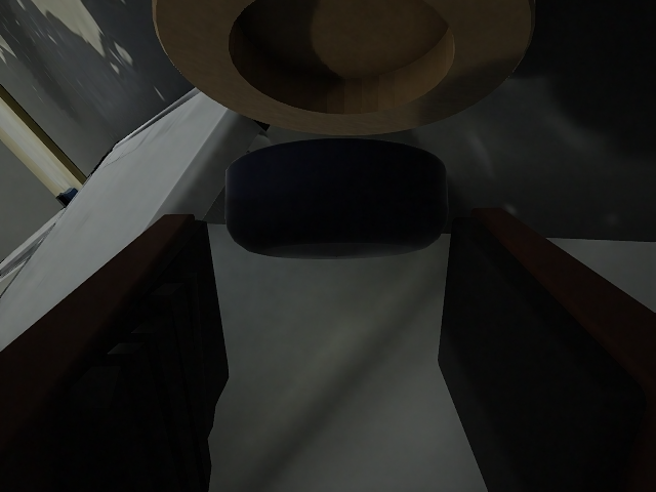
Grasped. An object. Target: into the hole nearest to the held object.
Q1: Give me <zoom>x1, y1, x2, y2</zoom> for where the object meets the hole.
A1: <zoom>160, 0, 530, 370</zoom>
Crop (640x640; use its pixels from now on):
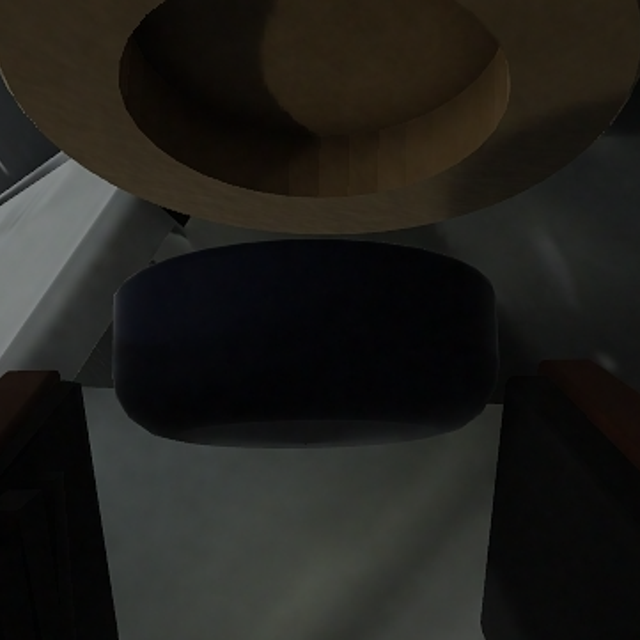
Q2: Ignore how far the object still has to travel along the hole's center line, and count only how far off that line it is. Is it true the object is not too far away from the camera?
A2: No
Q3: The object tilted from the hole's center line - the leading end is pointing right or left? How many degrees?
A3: 3.3 degrees left
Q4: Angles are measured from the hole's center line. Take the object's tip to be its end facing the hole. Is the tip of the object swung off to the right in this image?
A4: No.
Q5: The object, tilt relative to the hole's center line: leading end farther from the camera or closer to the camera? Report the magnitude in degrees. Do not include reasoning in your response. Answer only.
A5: 3.0 degrees closer
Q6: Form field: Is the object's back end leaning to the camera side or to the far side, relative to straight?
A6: The back end leans 3.0° to the far side.
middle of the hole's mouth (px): (312, 108)
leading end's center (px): (303, 302)
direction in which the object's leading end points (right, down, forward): [-0.02, -0.99, 0.12]
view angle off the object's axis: 73.9 degrees
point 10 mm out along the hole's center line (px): (308, 209)
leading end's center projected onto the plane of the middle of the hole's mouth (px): (310, 120)
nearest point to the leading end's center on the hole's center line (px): (305, 295)
